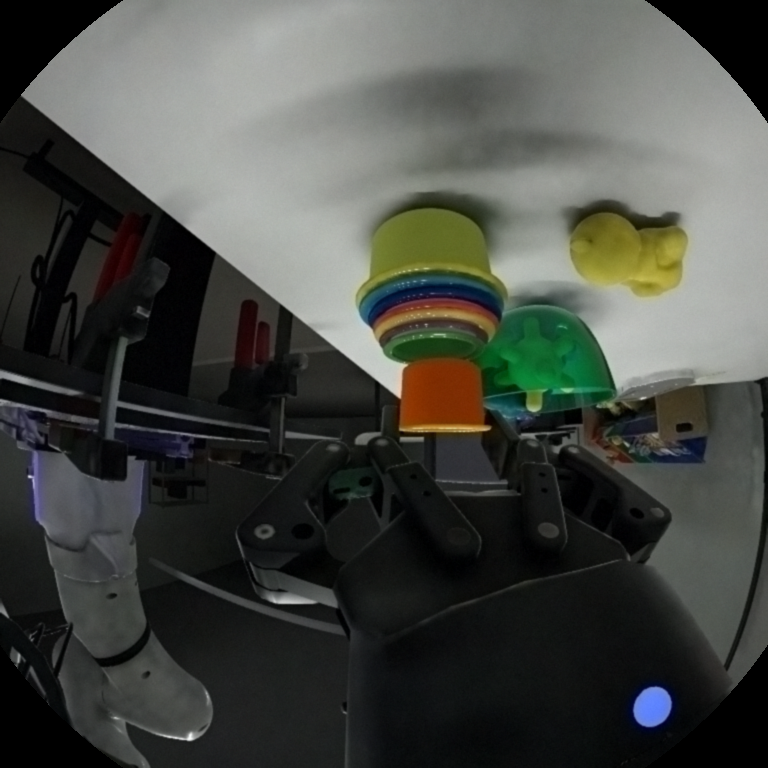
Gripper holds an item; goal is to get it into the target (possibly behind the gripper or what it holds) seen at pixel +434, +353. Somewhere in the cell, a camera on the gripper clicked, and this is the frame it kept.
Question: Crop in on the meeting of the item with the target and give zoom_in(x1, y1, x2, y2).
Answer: zoom_in(360, 290, 560, 490)
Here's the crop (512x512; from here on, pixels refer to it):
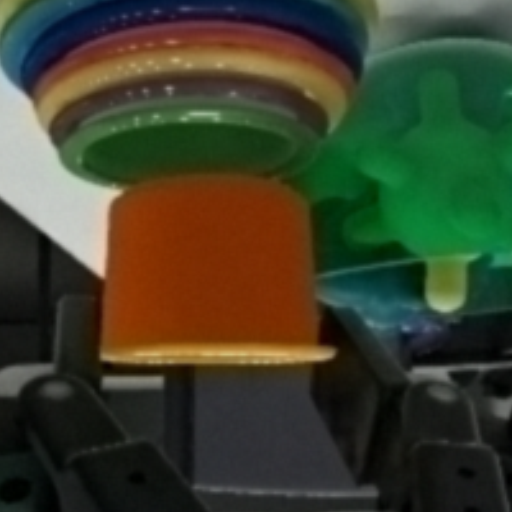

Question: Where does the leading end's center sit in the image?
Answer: [208, 196]

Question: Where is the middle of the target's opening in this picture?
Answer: [189, 162]

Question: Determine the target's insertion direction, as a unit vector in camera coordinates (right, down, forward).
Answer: [0.01, -0.98, 0.21]

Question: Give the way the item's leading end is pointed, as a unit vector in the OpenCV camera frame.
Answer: [0.02, -0.98, 0.18]

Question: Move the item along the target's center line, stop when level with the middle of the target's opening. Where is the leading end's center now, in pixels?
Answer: [207, 164]

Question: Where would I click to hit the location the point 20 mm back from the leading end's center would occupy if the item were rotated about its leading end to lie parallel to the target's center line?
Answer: [211, 291]

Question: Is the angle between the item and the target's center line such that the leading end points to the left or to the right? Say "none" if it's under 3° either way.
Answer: none

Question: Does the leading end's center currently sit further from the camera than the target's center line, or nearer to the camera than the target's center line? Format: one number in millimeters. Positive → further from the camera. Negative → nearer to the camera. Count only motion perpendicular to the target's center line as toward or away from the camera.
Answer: 2

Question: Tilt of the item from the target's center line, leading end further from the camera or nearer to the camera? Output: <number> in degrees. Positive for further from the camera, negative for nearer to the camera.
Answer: -2

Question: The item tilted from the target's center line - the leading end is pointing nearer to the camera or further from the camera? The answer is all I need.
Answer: nearer
